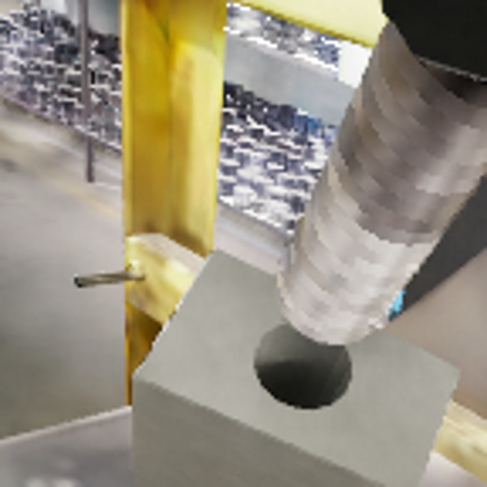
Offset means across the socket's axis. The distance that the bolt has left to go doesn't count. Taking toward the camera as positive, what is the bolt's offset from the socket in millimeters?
2.0 mm

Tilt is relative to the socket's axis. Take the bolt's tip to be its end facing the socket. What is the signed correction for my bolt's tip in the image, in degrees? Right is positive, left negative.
4°

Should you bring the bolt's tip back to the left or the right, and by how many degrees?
The right, 4°

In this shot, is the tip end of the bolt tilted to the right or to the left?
It's tilted to the left.

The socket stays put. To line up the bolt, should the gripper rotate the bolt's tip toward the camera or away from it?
Rotate the tip 2° toward the camera.
